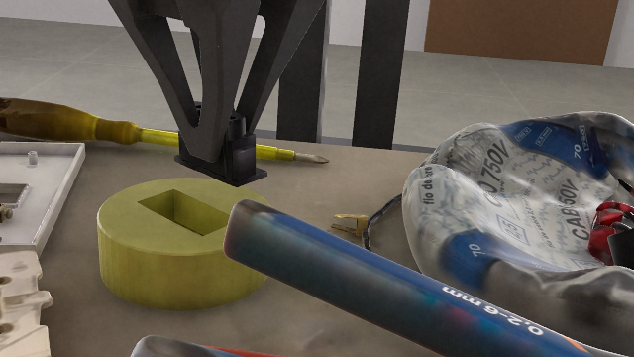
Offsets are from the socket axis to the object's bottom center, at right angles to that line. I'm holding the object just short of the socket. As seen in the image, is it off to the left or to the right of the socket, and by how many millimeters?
To the right, 13.7 mm

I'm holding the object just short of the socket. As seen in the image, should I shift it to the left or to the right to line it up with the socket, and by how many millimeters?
To the left, 13.7 mm

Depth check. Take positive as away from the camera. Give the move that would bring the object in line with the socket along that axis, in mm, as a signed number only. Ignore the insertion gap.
-8.6

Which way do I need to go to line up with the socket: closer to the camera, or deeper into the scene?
Closer to the camera.
